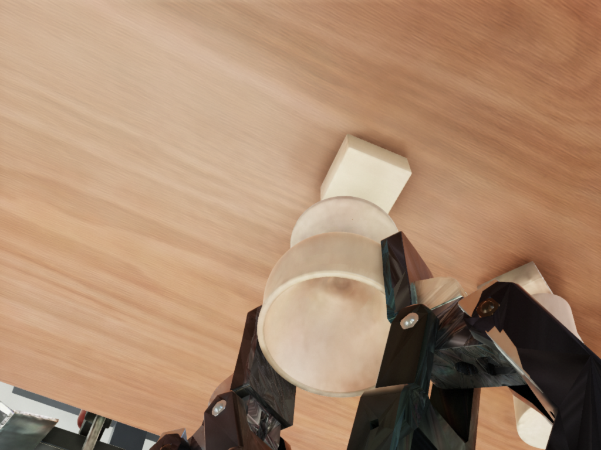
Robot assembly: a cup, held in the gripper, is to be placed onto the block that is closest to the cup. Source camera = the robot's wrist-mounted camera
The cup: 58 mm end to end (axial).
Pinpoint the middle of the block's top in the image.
(365,188)
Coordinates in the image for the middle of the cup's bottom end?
(345,244)
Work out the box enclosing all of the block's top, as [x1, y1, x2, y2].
[319, 146, 413, 227]
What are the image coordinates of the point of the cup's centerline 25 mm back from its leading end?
(341,279)
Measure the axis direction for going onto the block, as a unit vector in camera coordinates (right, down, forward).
[0.03, -0.53, 0.85]
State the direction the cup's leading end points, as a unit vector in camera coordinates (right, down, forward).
[0.13, -0.45, 0.88]
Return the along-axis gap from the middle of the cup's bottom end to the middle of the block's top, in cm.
3.07
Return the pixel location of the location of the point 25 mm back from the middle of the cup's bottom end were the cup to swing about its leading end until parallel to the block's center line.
(348,284)
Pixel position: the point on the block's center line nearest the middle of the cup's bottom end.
(370,227)
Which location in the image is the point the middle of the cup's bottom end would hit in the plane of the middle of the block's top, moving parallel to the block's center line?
(343,204)
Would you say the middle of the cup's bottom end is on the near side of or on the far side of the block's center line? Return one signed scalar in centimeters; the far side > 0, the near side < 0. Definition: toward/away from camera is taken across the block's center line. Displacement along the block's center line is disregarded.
+0.64
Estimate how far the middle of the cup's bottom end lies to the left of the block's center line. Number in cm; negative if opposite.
+1.01
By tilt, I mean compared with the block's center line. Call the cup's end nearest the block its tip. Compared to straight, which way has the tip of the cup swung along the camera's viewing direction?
Away from the camera
